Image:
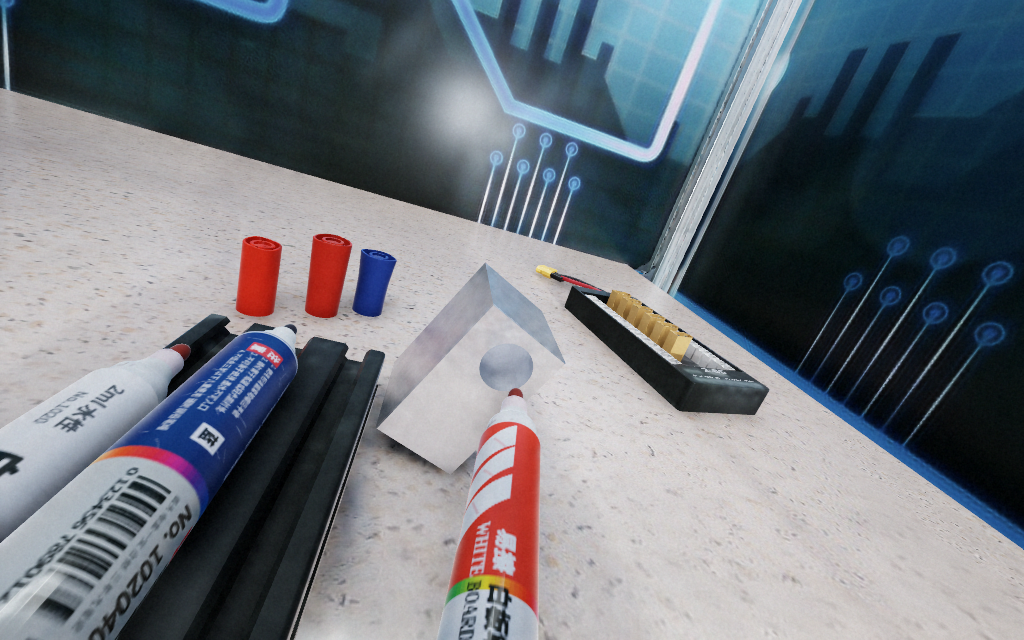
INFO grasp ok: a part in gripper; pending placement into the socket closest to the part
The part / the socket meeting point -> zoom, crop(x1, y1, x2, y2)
crop(410, 300, 630, 520)
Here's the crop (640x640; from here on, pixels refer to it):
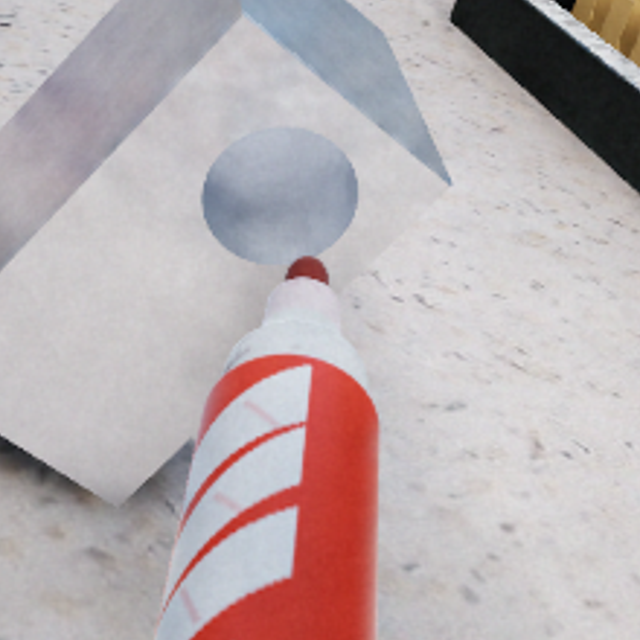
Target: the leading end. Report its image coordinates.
[309, 263]
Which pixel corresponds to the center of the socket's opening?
[280, 197]
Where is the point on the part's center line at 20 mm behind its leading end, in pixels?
[295, 381]
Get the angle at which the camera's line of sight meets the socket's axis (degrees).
29
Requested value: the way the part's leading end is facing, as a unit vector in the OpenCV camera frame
[0.07, -0.38, 0.92]
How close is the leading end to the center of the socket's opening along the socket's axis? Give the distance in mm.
1.4 mm
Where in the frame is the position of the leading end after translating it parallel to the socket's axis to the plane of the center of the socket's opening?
[307, 256]
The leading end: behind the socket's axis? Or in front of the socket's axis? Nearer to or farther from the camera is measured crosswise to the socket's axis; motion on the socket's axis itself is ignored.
behind
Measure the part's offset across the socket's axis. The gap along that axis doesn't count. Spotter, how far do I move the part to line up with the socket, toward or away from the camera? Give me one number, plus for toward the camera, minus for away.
+7.5 mm
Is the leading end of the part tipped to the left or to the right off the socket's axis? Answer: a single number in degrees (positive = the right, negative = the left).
10
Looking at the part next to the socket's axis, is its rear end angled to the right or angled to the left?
left
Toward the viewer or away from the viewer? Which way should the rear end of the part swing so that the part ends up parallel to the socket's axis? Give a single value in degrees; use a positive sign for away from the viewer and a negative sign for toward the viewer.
2
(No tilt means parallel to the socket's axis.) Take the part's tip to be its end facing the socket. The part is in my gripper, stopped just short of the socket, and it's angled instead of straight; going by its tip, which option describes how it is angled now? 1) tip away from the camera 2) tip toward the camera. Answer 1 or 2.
1
